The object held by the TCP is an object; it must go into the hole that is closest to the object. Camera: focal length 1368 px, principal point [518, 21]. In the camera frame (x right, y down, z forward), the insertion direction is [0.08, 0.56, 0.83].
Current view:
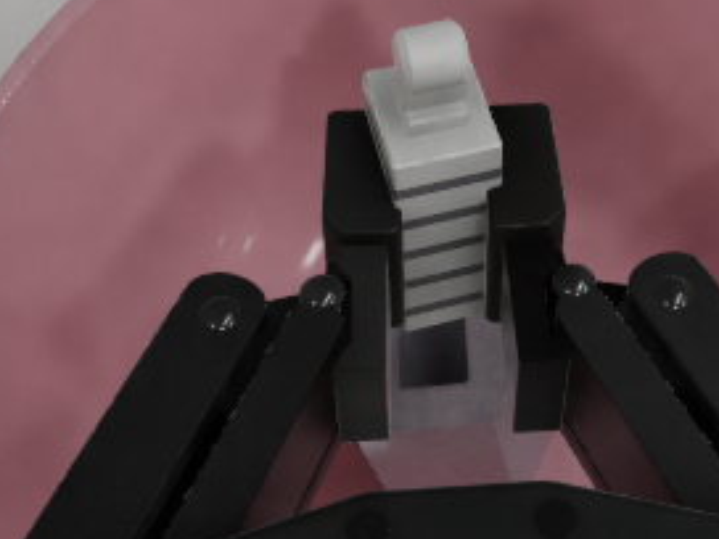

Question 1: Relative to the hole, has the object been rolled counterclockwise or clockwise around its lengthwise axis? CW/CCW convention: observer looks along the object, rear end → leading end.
counterclockwise

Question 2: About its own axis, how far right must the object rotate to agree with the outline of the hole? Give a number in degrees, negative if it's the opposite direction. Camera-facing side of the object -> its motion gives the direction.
-13

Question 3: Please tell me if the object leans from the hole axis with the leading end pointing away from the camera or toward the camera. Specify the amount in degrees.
toward, 7°

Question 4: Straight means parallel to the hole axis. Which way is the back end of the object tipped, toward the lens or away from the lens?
Away from the lens

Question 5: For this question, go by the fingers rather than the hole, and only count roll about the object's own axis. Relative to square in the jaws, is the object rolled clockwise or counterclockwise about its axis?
counterclockwise

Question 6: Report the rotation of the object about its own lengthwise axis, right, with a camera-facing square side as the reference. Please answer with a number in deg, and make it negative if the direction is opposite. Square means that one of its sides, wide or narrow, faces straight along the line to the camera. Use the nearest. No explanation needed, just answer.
14

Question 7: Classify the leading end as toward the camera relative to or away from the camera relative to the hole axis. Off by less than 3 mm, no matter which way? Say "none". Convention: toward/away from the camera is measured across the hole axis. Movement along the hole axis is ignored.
toward
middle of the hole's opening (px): [419, 317]
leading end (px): [432, 253]
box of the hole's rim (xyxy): [373, 246, 469, 392]
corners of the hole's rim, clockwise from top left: [373, 256], [460, 246], [469, 382], [376, 392]
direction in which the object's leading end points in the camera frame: [-0.04, 0.69, 0.73]
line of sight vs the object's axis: 34°
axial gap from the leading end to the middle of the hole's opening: 39 mm
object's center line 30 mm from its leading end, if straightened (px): [394, 133]
